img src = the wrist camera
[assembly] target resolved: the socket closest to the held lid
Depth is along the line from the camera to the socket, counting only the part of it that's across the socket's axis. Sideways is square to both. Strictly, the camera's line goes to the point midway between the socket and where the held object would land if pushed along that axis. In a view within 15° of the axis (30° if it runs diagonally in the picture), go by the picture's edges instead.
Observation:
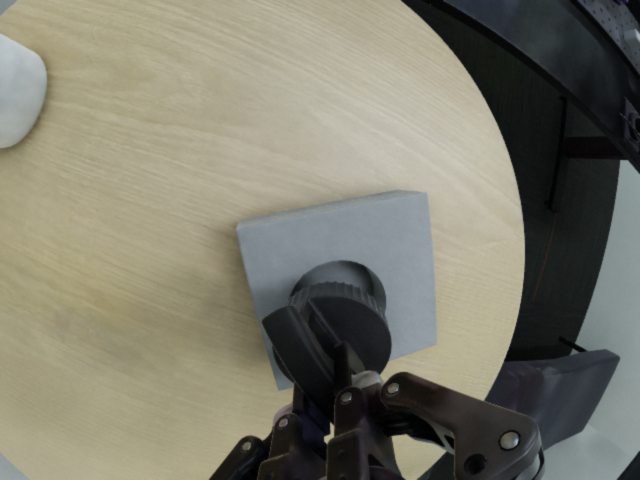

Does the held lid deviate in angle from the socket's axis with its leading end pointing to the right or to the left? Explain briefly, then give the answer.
Leading end at (332, 332)
50 mm back along its center line: (331, 381)
If it were straight, that would be at (356, 378)
The difference has a component of 23.4 px to the left
At about 2.07 px/mm, that's 23.4 / 2.07 = 11.3 mm
Its tail end leans asin(11.3 / 50) = 13° that way, so its leading end points to the right
=> right

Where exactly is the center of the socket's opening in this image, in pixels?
(338, 310)

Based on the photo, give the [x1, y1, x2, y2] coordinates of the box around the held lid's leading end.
[276, 280, 387, 376]

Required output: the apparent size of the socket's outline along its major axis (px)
103 px

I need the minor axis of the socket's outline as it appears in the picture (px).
91 px

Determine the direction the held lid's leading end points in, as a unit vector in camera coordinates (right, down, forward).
[0.04, -0.21, 0.98]

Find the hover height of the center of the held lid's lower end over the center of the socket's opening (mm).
23.6 mm

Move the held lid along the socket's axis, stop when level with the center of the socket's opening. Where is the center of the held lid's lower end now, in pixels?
(323, 317)
